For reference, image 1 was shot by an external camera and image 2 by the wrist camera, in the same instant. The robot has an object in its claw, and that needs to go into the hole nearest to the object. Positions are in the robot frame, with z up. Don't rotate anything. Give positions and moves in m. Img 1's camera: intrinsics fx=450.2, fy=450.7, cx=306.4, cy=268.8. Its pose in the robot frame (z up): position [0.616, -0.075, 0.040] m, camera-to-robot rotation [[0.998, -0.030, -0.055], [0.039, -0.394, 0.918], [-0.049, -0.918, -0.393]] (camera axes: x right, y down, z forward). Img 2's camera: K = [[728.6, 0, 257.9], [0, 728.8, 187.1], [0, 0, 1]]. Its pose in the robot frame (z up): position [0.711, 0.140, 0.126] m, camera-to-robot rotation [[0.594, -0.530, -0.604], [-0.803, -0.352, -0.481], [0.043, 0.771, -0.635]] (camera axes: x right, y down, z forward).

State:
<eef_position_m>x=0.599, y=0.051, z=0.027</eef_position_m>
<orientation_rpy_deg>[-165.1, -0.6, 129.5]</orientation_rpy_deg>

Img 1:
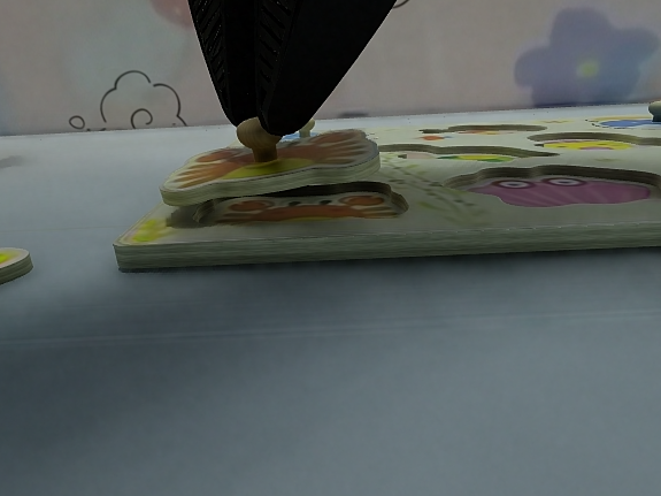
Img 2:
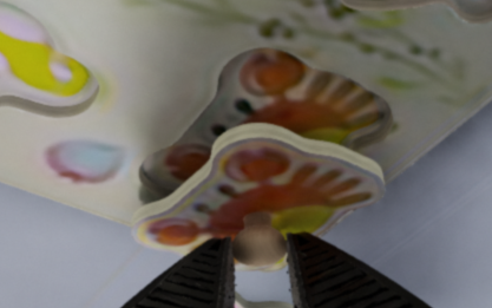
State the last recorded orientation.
[-165.1, -0.6, 129.5]

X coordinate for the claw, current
0.599

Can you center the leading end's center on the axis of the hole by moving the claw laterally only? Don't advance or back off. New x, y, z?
x=0.606, y=0.053, z=0.027

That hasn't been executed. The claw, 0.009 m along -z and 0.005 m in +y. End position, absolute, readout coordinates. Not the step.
x=0.599, y=0.056, z=0.018
